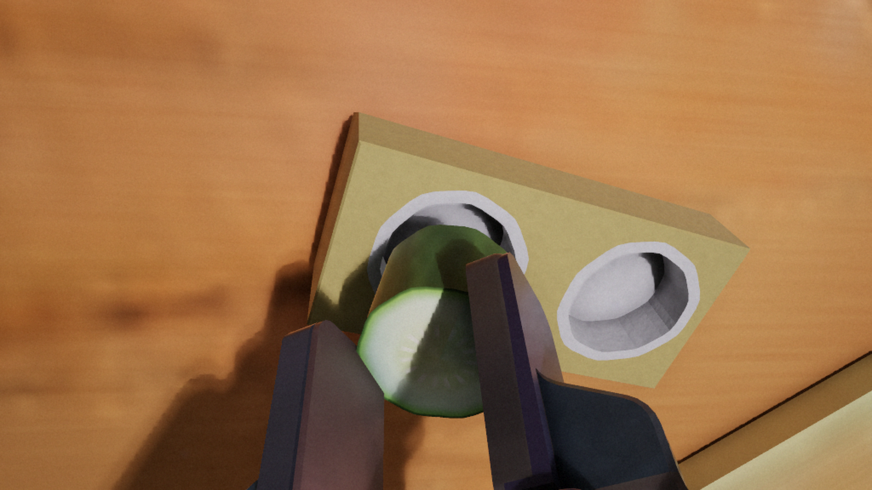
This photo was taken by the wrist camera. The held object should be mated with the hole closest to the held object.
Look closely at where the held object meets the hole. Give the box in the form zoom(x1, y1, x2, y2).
zoom(280, 80, 600, 400)
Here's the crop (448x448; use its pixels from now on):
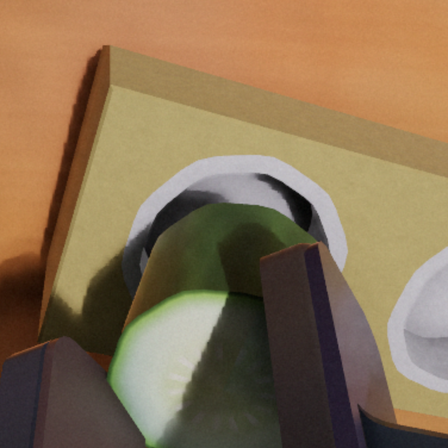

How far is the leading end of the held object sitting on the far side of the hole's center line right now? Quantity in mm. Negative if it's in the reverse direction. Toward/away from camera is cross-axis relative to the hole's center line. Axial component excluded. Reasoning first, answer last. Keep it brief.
Leading end at (238, 292), hole at (235, 258)
Gap along the axis ≈ 13.6 mm
Pushed straight in, it lands at (227, 245)
Its miss has a component of 14.1 px toward the camera
Scale that way ≈ 4.94 px/mm
Offset = 14.1 / 4.94 = 2.9 mm
So: -2.9

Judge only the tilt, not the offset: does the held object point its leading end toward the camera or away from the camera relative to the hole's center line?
Away
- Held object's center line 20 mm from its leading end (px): (224, 376)
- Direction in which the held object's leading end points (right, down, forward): [0.12, -0.49, 0.87]
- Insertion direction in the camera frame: [-0.12, -0.51, 0.85]
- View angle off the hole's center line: 34 degrees
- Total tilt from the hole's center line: 14 degrees
